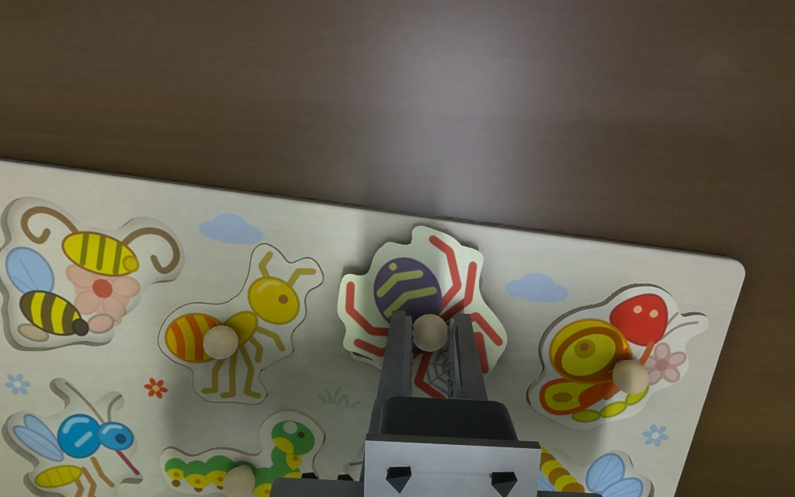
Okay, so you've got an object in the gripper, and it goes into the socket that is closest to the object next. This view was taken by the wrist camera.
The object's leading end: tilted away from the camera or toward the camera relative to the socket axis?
Away
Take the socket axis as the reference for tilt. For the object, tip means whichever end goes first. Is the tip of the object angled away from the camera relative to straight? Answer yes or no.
yes
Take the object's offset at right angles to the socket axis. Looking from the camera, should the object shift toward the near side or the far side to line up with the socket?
Far side
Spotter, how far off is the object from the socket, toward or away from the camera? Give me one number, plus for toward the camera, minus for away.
+11.7 mm
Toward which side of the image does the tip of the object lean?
Left
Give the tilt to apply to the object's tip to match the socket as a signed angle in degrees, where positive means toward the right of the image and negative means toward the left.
+2°
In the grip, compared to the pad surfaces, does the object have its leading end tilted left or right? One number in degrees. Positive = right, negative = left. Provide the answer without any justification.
-1
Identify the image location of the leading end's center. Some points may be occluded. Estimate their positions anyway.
(423, 317)
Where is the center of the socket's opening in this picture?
(425, 332)
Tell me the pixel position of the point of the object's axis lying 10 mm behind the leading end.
(425, 321)
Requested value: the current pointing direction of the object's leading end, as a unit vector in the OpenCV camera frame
[0.01, 0.01, 1.00]
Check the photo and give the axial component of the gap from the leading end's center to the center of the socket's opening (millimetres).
12.2
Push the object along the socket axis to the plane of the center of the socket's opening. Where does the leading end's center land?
(423, 305)
